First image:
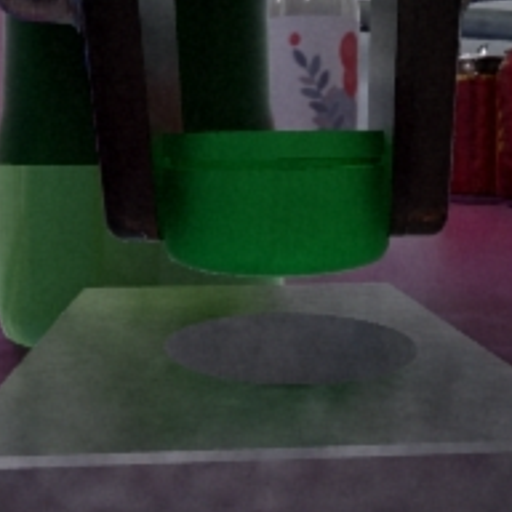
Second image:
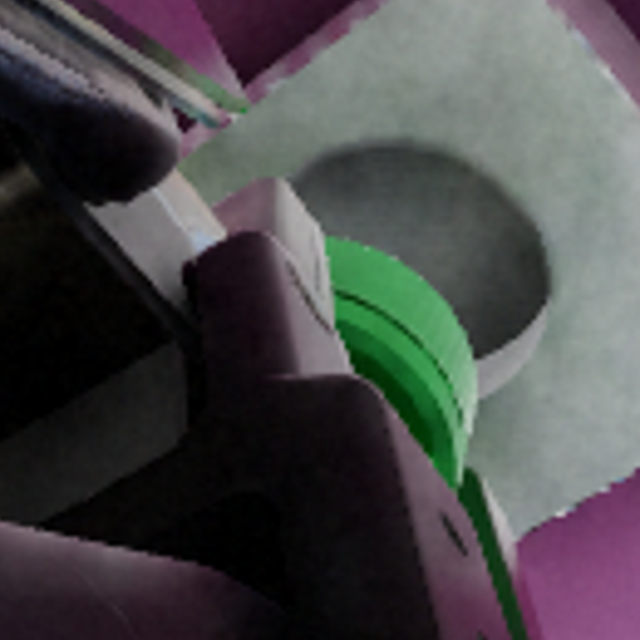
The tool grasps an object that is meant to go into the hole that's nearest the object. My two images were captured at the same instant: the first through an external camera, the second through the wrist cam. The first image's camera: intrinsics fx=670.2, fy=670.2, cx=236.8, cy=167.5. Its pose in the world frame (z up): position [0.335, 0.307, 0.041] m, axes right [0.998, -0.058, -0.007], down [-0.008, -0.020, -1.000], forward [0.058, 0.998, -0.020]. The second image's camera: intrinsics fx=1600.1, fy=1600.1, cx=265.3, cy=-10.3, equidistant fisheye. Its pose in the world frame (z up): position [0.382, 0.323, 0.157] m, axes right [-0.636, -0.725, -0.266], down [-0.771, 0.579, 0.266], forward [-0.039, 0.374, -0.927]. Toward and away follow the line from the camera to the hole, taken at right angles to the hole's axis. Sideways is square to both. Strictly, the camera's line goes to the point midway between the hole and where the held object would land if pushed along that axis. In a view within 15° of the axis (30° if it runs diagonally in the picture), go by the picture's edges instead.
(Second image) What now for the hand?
Shift the object 2.7 mm to the right and 6.7 mm toward the viewer. Then slide it straight in.
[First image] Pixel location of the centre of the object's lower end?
[275, 258]
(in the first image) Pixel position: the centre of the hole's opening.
[289, 342]
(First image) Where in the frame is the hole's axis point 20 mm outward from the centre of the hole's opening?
[288, 176]
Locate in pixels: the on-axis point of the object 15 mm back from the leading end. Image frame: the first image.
[273, 143]
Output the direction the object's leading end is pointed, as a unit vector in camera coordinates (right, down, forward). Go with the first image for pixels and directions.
[0.02, 1.00, 0.04]
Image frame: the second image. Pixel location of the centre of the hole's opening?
[397, 281]
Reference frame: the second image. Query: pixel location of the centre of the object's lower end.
[326, 367]
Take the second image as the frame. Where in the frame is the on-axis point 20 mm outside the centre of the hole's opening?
[352, 380]
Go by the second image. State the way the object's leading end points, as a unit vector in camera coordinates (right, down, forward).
[0.24, -0.26, 0.93]
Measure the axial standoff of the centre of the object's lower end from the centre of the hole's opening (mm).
9.1 mm
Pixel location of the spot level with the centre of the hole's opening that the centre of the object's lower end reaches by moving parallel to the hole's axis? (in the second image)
[347, 323]
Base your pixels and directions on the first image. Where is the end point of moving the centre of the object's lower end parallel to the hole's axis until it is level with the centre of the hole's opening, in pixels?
[275, 327]
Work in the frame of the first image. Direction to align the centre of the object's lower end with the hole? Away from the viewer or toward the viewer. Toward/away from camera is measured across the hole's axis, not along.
toward
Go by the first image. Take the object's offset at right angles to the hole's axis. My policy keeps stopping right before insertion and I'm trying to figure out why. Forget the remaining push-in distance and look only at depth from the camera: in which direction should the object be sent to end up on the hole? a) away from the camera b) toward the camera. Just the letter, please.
b
